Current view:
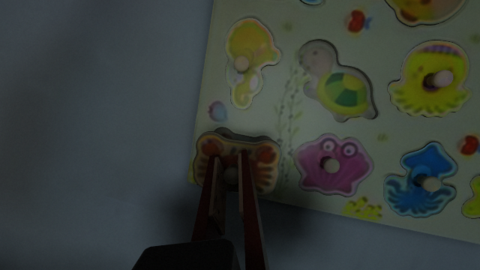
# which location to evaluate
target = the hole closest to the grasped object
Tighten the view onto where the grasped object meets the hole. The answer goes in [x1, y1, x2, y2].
[160, 70, 310, 220]
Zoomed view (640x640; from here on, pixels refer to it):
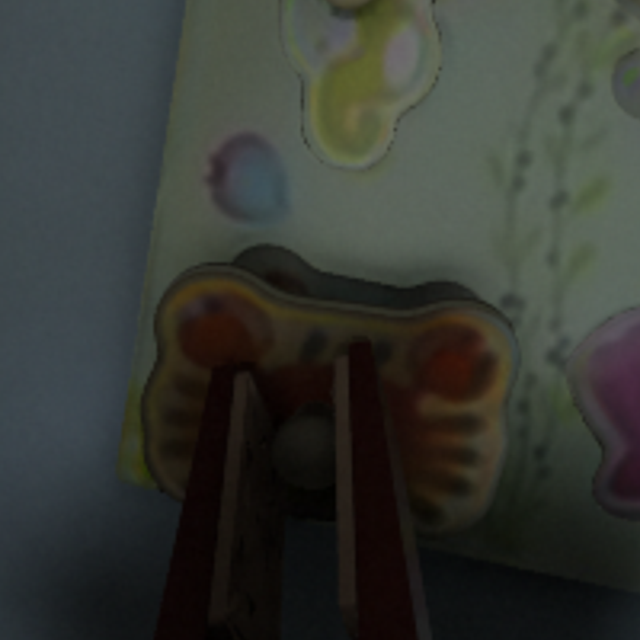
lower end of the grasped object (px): [328, 401]
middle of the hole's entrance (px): [342, 367]
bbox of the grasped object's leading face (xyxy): [145, 262, 514, 524]
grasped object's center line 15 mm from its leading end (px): [323, 455]
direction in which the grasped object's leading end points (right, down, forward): [0.04, -0.39, 0.92]
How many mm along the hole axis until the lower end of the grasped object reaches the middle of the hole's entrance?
Unclear when looking along the axis: about 22 to 40 mm. A look from the side would help.
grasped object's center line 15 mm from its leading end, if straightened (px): [317, 429]
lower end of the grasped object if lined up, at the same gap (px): [322, 417]
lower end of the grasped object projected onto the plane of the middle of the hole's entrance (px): [347, 354]
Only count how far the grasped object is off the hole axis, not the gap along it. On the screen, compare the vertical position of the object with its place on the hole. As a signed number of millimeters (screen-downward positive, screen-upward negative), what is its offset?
-2.8 mm
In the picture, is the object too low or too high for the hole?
It's too high in the picture.
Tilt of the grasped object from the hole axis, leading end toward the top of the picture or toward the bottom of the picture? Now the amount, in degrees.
up, 16°
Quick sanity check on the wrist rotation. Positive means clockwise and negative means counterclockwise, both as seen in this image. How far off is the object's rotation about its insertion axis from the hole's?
-3°
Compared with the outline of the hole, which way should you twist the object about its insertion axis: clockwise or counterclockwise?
Twist it clockwise.
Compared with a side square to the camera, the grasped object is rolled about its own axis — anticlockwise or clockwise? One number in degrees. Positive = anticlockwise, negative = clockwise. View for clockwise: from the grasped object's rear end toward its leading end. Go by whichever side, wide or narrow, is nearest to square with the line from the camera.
-3
